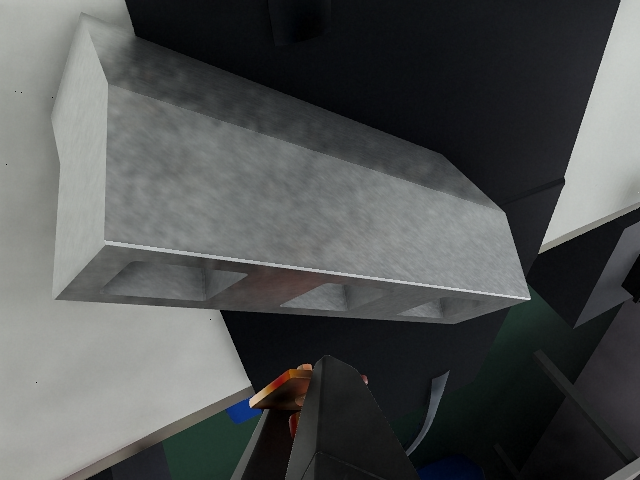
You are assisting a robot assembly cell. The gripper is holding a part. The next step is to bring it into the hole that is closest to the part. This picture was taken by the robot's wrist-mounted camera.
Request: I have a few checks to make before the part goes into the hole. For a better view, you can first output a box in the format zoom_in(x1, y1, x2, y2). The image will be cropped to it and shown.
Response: zoom_in(150, 160, 470, 480)
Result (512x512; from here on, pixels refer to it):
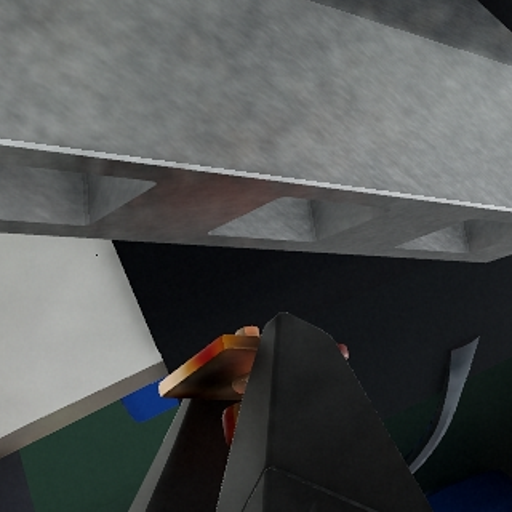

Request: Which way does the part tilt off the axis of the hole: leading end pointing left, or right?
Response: left

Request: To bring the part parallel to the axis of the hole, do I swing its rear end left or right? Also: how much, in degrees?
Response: 4.2° left

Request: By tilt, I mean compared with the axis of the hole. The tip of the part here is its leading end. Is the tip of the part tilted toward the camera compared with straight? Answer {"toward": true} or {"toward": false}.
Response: {"toward": false}

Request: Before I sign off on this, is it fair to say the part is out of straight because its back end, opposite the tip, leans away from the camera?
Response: No

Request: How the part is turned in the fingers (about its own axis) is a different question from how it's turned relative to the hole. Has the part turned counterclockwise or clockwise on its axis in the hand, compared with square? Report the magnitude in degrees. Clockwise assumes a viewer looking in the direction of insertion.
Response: 0.8° counterclockwise

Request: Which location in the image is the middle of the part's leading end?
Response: (247, 331)

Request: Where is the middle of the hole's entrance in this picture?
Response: (300, 221)

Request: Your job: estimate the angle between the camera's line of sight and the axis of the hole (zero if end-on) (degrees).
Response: 75.0

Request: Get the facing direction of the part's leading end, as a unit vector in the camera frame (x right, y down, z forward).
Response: [-0.20, -0.79, 0.57]

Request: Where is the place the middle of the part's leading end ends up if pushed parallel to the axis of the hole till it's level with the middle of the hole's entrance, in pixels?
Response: (234, 230)
